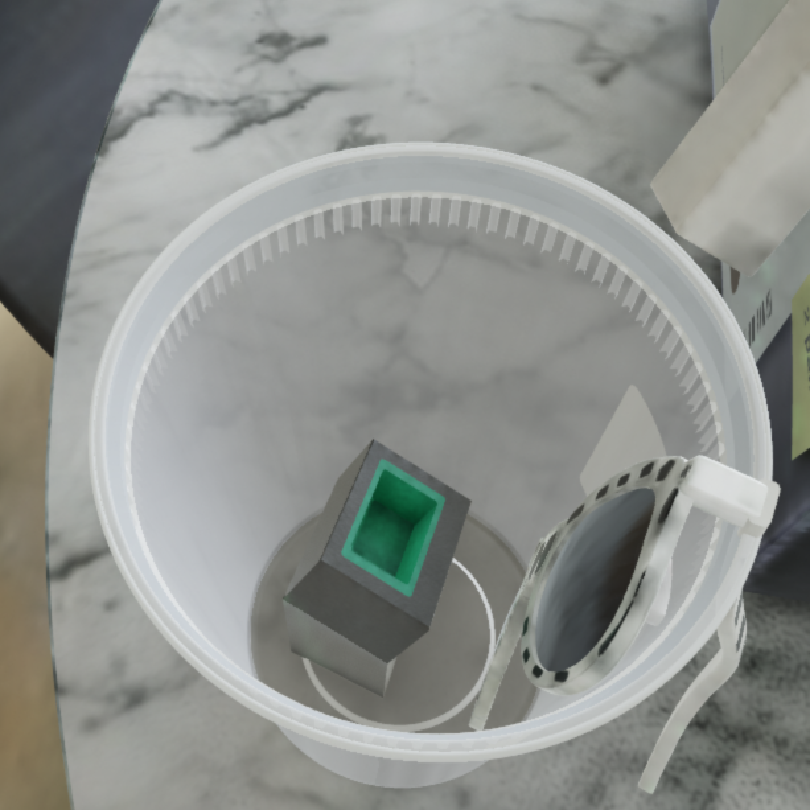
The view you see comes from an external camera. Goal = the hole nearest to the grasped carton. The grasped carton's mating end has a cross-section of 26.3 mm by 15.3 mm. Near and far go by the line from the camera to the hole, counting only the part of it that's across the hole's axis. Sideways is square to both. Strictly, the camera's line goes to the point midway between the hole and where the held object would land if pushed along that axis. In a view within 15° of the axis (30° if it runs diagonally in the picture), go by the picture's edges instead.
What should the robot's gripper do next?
Swing the grasped carton's rear end 7.0° down in the image and 18.3° closer to the camera, pivoting on its leading end. Roll it 5.1° clockwise, as seen from its rear end. Then guide it straight in.
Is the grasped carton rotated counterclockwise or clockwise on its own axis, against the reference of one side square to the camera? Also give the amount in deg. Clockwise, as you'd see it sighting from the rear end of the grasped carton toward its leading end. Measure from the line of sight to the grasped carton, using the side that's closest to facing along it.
Counterclockwise, 21.4°
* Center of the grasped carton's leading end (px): [696, 229]
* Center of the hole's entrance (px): [395, 525]
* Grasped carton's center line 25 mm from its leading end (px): [794, 107]
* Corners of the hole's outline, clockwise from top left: [383, 468], [438, 502], [408, 585], [349, 549]
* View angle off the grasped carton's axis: 80.5°
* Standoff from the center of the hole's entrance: 111 mm
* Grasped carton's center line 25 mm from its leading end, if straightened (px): [801, 126]
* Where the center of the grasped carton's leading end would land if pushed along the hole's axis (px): [396, 524]
